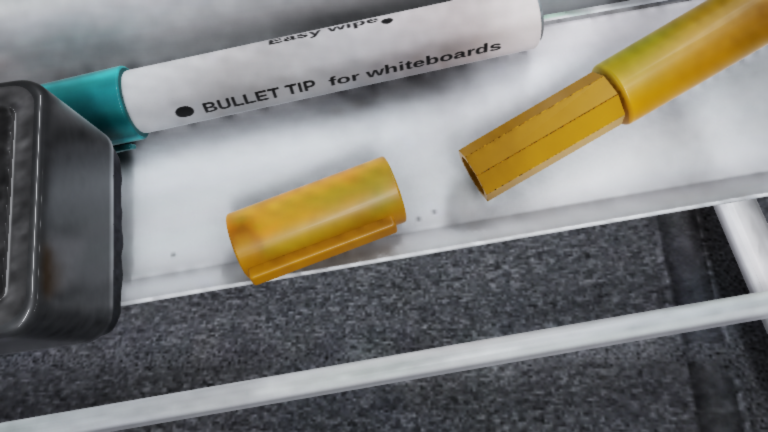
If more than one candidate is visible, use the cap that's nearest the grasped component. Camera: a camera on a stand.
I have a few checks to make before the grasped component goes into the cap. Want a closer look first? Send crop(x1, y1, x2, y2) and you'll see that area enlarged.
crop(310, 0, 650, 340)
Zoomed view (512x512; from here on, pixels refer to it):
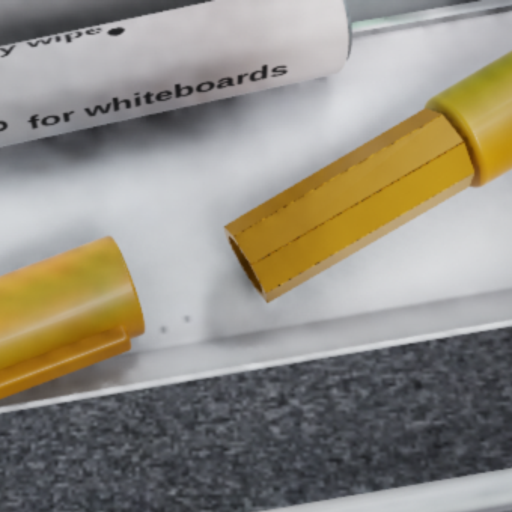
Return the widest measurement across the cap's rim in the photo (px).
95 px
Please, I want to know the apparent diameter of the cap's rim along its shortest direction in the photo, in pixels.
11 px
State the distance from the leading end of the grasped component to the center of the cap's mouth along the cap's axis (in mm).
18.3 mm
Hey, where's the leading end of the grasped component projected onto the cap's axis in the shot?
(237, 245)
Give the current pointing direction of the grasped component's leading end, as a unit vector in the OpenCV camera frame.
[-0.86, 0.50, 0.06]
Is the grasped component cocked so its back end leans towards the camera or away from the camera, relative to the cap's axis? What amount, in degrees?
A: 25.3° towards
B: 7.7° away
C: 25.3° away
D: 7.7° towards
D
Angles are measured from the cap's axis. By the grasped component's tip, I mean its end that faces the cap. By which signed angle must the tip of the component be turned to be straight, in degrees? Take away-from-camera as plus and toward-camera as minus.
-7.7°
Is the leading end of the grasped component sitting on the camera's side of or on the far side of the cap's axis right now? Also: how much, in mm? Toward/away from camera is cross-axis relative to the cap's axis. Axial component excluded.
camera's side, 0.8 mm
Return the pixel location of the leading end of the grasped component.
(245, 264)
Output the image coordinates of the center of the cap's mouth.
(127, 284)
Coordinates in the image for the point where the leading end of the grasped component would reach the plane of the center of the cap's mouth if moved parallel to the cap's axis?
(135, 304)
